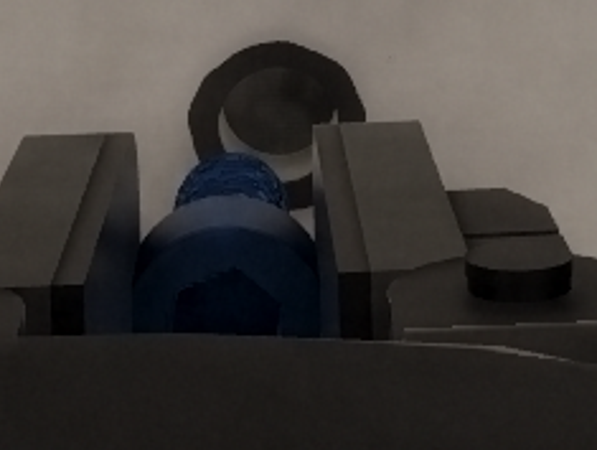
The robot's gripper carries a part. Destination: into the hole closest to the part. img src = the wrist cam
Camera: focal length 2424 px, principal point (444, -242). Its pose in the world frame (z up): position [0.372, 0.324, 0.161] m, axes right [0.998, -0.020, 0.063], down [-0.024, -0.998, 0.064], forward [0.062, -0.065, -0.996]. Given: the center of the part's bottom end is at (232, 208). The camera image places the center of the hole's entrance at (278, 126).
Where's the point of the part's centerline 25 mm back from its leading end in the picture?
(228, 312)

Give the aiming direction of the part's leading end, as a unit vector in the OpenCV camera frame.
[-0.08, -0.07, 0.99]

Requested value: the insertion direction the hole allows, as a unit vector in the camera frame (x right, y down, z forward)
[-0.06, -0.06, 1.00]

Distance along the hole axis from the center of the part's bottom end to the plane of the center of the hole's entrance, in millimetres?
Can't tell exactly from nearly end-on: roughly 0 to 14 mm. A side view would settle it.

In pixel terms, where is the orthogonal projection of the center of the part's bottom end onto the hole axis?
(278, 140)

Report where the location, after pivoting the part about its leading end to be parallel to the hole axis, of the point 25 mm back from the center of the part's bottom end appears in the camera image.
(222, 308)

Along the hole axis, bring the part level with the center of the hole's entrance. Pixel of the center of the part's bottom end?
(233, 191)

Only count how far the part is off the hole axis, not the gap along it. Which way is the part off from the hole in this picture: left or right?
left

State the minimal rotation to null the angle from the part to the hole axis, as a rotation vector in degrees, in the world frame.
[-1, -1, 0]

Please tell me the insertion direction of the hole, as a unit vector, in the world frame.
[0.00, 0.00, -1.00]

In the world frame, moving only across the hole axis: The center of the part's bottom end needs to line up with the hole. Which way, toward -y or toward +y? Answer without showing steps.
+y

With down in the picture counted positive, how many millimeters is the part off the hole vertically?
4.8 mm

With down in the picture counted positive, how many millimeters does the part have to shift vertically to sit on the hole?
-4.8 mm

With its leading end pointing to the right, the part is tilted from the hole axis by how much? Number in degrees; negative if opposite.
-1

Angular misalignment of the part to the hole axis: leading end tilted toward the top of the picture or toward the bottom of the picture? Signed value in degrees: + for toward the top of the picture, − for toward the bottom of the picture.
1
